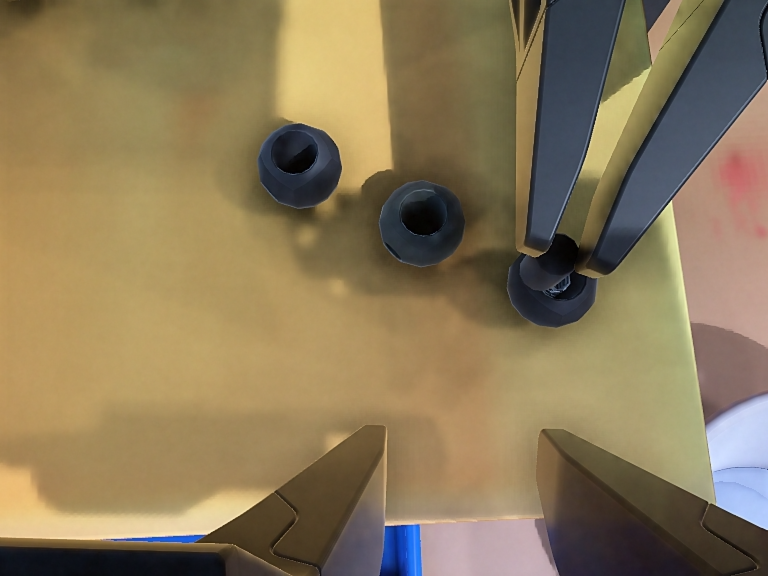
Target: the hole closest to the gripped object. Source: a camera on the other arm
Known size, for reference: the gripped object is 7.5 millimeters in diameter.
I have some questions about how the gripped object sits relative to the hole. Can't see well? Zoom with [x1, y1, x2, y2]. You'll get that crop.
[440, 200, 590, 350]
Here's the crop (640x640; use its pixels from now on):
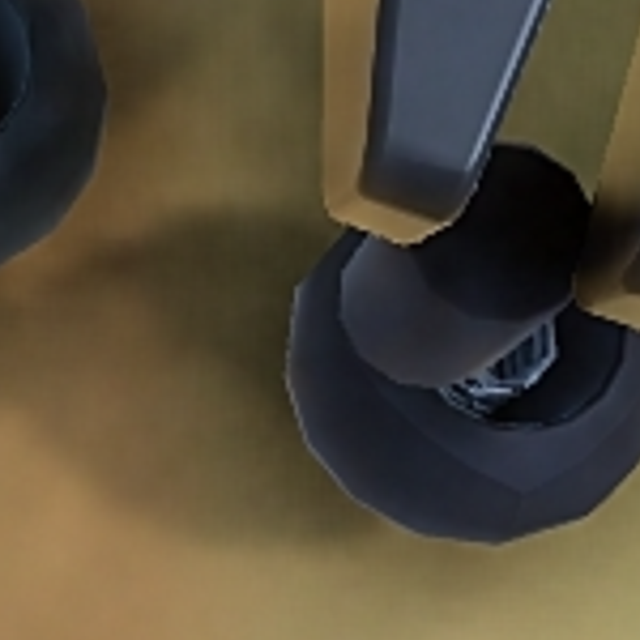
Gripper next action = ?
Move the gripped object 4.8 mm to the right. Then guide it straight in.
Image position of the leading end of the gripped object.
x=423, y=306
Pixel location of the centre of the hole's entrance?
x=517, y=324
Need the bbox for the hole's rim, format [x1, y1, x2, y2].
[416, 227, 618, 424]
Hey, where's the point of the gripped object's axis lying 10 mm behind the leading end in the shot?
x=485, y=245
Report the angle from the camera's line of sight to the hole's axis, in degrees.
20°
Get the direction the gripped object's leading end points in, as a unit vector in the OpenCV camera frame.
[0.00, 0.22, 0.98]
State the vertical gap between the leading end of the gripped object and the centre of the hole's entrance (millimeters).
2.6 mm
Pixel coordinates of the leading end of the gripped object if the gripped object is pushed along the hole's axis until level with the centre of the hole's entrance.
x=409, y=318
